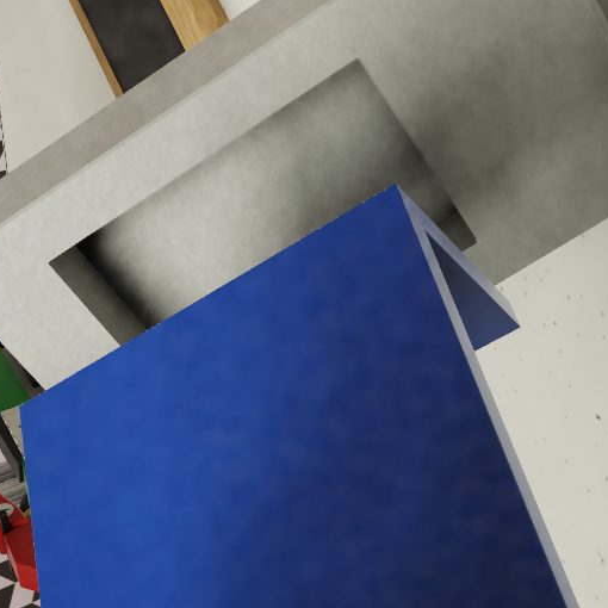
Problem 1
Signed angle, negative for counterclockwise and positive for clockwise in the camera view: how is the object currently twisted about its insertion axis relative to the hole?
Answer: -2.6°
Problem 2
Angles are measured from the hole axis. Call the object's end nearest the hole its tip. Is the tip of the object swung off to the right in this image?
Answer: No.
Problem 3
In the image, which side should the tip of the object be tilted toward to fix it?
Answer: Right
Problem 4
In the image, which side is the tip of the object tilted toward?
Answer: Left
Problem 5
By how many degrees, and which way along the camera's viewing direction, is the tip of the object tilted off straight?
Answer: 27.9° toward the camera
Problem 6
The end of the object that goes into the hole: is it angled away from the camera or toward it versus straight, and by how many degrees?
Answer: Toward the camera, 27.9°
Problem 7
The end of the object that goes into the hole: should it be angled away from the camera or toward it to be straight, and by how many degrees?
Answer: Away from the camera, 27.9°
